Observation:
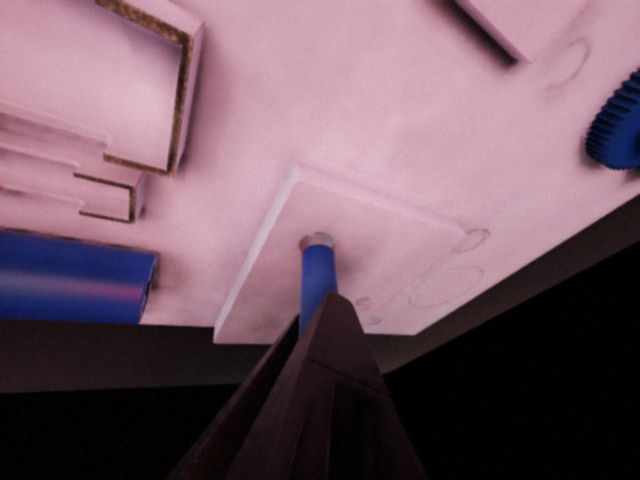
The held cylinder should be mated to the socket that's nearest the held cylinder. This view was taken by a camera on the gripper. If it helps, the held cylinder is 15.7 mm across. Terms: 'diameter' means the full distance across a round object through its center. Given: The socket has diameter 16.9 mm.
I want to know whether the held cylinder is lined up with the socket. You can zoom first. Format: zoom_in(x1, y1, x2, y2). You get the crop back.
zoom_in(270, 220, 380, 330)
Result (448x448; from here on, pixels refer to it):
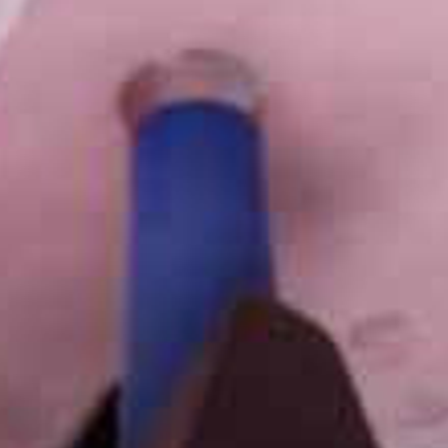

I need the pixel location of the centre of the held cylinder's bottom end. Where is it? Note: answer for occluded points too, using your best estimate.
(197, 144)

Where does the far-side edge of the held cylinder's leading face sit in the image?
(206, 187)

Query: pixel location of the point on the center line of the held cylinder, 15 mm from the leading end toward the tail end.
(200, 251)

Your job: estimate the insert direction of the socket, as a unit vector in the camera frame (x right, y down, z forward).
[-0.18, -0.73, 0.66]

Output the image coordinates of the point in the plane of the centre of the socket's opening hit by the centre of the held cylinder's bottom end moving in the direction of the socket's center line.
(186, 97)

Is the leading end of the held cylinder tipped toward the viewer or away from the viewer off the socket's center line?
Away

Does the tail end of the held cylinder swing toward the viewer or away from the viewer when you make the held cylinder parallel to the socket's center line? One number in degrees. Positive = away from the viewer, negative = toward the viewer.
5

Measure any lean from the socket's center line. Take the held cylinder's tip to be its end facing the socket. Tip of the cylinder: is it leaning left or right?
Right.
